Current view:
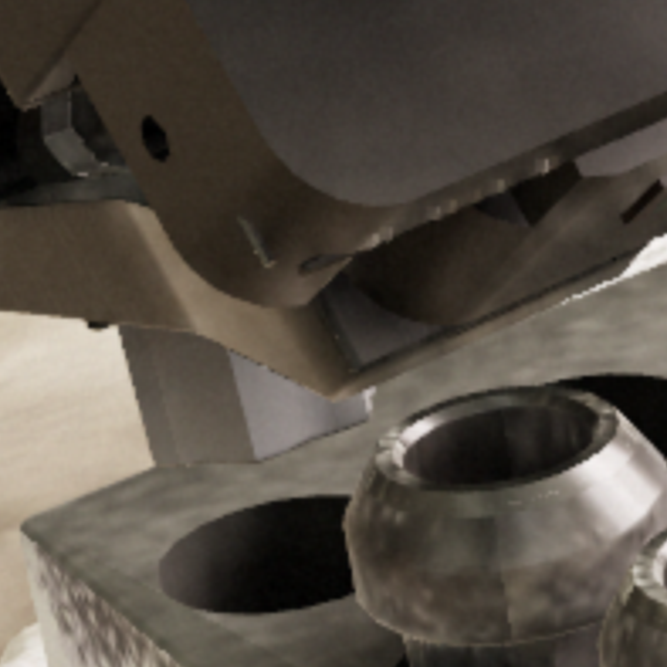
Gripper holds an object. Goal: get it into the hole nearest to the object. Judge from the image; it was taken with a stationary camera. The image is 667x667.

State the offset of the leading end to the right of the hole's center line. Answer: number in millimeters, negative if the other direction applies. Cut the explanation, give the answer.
0.2

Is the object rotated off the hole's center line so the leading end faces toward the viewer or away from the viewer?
Toward

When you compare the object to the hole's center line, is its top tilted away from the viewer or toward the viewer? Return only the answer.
Away

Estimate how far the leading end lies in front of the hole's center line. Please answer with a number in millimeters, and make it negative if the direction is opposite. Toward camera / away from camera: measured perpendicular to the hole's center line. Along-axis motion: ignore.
-0.1

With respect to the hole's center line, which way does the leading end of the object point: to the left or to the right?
Right

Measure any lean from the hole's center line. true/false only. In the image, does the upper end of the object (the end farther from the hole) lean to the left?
true
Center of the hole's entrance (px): (287, 555)
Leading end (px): (267, 427)
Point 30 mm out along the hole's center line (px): (214, 151)
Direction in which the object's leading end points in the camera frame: [0.23, 0.91, 0.35]
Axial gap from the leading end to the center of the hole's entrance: 9.7 mm
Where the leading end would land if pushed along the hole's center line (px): (290, 554)
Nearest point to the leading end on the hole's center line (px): (264, 428)
